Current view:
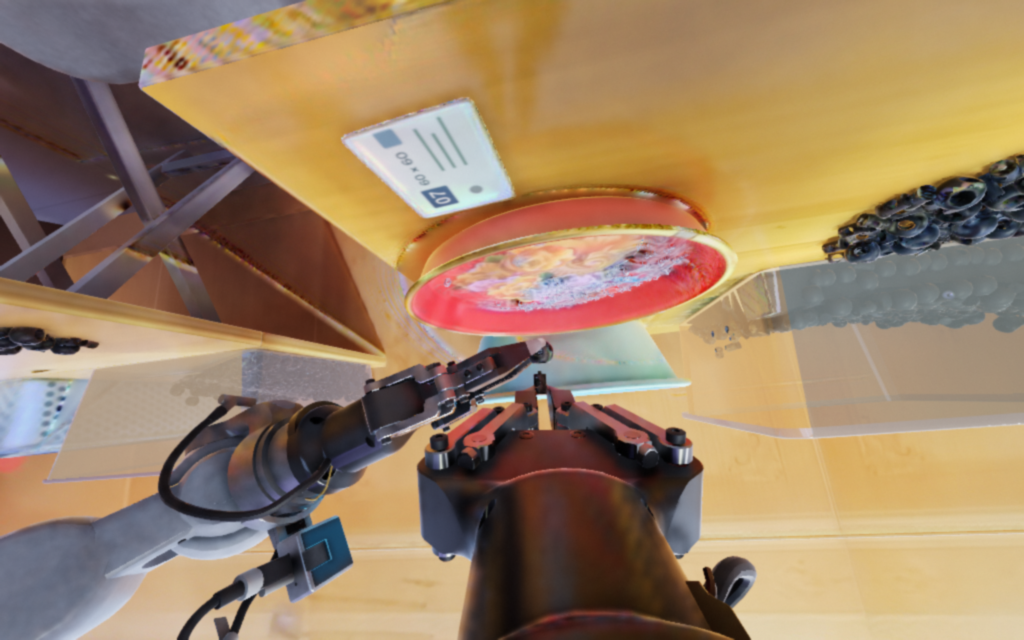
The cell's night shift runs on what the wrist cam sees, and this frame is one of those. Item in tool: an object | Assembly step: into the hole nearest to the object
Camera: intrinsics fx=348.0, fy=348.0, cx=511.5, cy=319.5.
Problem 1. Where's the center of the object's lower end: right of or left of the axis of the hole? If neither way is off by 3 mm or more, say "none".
none
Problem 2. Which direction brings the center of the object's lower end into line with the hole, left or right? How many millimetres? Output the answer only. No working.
2.0 mm right
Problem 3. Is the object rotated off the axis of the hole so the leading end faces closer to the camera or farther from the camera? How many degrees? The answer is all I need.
3° farther
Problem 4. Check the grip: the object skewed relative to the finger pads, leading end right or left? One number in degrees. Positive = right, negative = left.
0
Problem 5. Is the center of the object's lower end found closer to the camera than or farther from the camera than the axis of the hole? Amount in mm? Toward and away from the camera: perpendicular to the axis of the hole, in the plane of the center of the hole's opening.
Can't tell exactly from this view: probably between 19.0 mm closer and 8.0 mm farther. A closer look or another angle would help.
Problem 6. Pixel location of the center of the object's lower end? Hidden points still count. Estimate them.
(539, 371)
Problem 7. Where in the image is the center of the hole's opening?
(541, 362)
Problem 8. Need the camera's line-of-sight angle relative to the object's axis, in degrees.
82
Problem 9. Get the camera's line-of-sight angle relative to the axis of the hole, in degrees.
84
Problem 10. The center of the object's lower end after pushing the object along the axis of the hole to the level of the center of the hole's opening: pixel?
(538, 361)
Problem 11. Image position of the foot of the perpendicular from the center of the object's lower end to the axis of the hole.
(542, 371)
